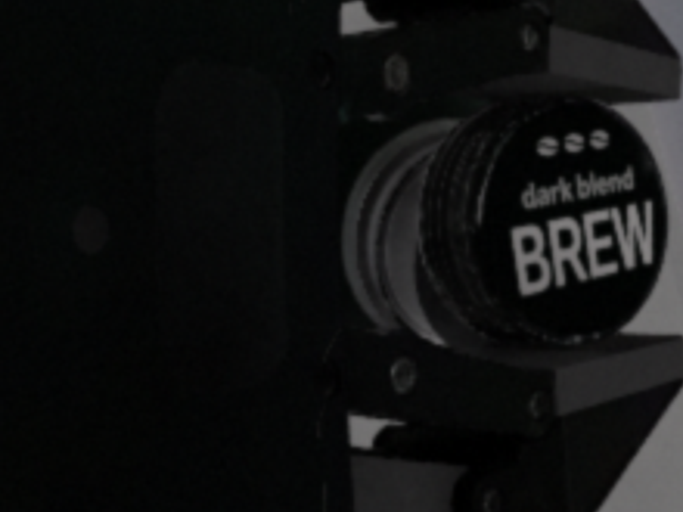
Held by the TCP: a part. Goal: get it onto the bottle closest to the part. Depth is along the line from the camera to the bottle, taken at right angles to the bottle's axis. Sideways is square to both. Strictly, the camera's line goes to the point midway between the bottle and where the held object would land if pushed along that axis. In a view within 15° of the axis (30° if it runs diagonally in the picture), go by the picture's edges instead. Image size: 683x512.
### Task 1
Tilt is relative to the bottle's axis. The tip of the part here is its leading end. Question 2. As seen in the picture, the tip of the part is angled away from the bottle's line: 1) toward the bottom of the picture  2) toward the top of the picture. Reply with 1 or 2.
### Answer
1

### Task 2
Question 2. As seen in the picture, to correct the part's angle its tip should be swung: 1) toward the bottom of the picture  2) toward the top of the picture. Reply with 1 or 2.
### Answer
2

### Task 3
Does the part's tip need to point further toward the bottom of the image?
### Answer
No

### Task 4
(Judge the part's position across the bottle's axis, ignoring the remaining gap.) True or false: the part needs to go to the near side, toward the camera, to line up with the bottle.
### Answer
False

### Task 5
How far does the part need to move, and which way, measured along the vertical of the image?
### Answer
6.9 mm toward the bottom

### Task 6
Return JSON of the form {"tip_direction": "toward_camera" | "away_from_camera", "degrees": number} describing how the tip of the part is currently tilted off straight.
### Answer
{"tip_direction": "toward_camera", "degrees": 2.7}

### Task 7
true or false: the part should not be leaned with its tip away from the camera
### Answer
false

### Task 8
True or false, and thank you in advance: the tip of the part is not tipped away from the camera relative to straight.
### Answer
True
